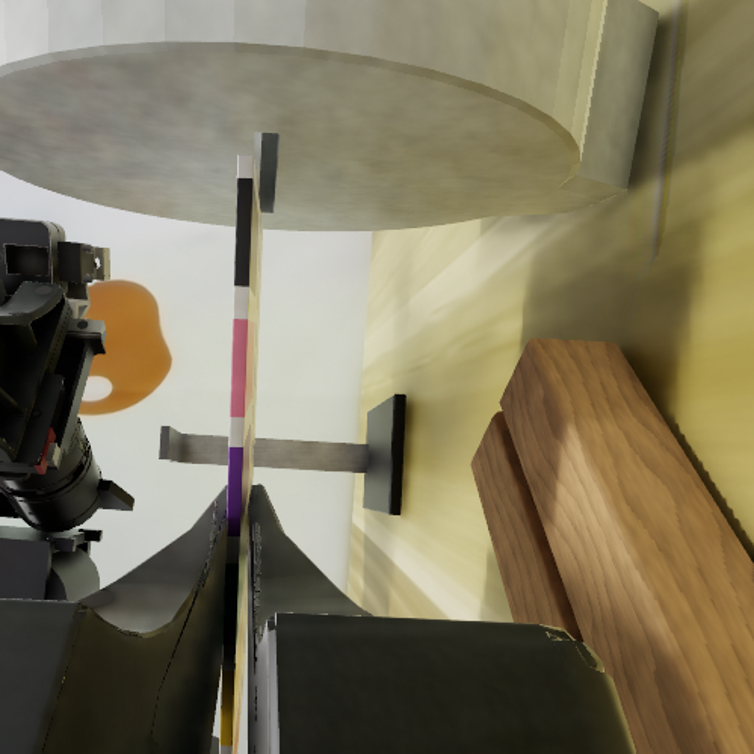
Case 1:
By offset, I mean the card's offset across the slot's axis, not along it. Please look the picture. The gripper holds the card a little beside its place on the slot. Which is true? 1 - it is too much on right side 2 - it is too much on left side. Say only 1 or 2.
2
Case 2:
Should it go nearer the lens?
No
